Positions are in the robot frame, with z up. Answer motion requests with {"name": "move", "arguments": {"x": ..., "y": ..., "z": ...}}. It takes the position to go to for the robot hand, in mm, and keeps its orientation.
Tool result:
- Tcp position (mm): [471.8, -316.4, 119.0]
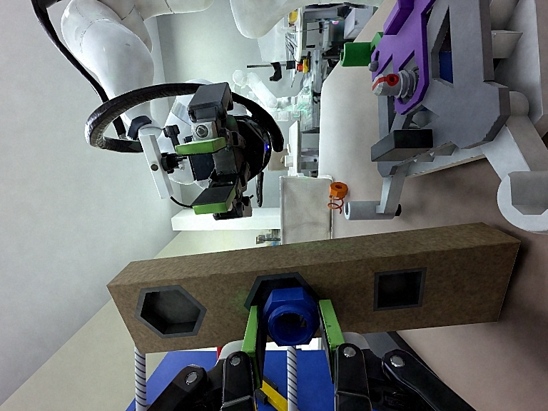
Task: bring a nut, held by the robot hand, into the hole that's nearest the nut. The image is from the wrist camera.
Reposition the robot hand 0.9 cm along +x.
{"name": "move", "arguments": {"x": 480.8, "y": -316.4, "z": 119.0}}
